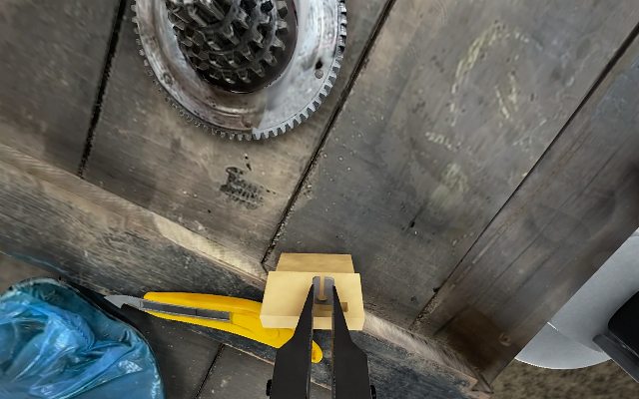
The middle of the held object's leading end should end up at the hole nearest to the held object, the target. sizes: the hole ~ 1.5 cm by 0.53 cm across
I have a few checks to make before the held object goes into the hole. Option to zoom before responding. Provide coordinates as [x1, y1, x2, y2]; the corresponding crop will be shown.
[270, 260, 370, 360]
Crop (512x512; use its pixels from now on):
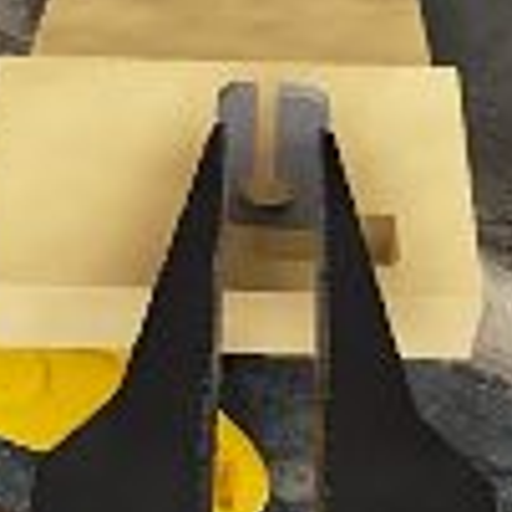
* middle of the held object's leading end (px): (271, 223)
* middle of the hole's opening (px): (325, 237)
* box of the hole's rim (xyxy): [252, 210, 399, 264]
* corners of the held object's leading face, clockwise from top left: (221, 213), (323, 220), (323, 233), (219, 225)
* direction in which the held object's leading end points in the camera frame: [0.00, 0.88, 0.48]
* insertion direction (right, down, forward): [-0.01, 0.77, 0.63]
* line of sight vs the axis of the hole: 28°
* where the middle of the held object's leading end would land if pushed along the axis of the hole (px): (271, 229)
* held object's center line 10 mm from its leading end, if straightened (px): (274, 171)

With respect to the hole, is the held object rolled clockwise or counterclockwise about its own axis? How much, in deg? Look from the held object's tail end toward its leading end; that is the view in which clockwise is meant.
4° clockwise

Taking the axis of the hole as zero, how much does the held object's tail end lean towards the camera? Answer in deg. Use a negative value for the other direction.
-11

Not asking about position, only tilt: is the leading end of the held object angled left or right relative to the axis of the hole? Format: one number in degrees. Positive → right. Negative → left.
2

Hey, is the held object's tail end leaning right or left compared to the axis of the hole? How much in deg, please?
2° left

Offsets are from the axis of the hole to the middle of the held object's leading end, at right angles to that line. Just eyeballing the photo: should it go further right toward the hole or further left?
It should go further right.

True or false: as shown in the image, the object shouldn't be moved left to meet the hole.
True

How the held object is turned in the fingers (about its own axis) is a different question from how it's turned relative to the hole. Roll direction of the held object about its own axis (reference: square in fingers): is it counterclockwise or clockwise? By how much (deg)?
3° clockwise
